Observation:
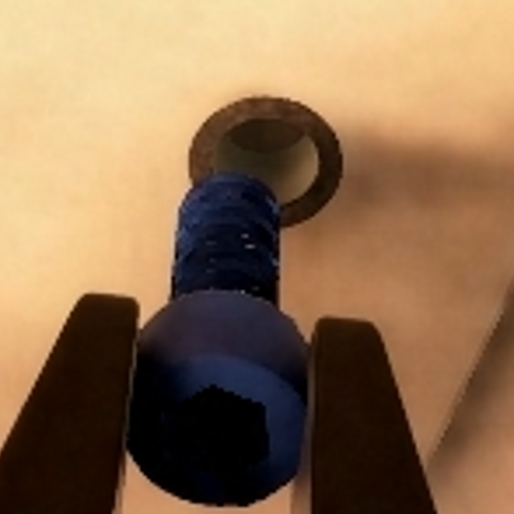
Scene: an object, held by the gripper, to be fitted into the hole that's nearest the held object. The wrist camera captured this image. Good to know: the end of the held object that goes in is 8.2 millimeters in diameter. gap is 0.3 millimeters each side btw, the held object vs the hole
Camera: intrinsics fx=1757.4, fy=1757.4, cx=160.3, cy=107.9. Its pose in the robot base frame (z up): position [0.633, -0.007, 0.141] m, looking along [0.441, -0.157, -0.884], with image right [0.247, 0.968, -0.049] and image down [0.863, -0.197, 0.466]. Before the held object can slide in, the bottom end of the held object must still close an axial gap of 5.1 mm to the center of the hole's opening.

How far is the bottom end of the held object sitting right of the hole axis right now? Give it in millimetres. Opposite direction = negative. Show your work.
Leading end at (229, 215), hole at (265, 165)
Gap along the axis ≈ 5.1 mm
Pushed straight in, it lands at (230, 183)
Its miss has a component of 34.7 px left
Scale that way ≈ 12.16 px/mm
Offset = 34.7 / 12.16 = 2.9 mm
Answer: -2.9
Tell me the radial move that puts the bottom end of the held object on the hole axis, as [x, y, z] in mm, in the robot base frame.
[-1.1, 3.2, 0.0]
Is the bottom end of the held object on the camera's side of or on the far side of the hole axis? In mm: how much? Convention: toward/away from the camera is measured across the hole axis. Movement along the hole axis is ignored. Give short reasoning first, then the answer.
Leading end at (229, 215), hole at (265, 165)
Gap along the axis ≈ 5.1 mm
Pushed straight in, it lands at (230, 183)
Its miss has a component of 19.3 px away from the camera
Scale that way ≈ 10.54 px/mm
Offset = 19.3 / 10.54 = 1.8 mm
Answer: Far side, 1.8 mm
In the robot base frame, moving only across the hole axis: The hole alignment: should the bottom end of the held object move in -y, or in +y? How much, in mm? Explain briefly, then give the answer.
Move right ≈ 2.9 mm, along [0.23, 0.97, 0.00]
Move away from the camera ≈ -1.8 mm, along [0.97, -0.23, 0.00]
y: 2.9 × 0.97 + -1.8 × -0.23 = 3.2 mm
Answer: +y, 3.2 mm
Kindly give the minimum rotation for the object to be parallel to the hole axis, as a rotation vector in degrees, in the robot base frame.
[-1, 0, 0]
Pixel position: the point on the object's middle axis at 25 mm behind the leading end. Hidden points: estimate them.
(220, 410)
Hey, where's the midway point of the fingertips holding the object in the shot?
(205, 326)
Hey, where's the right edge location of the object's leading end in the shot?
(281, 216)
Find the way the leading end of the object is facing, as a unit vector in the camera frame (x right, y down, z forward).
[0.06, -0.47, 0.88]
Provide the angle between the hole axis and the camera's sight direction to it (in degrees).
30°
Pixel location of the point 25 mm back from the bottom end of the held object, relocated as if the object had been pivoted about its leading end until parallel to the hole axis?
(224, 408)
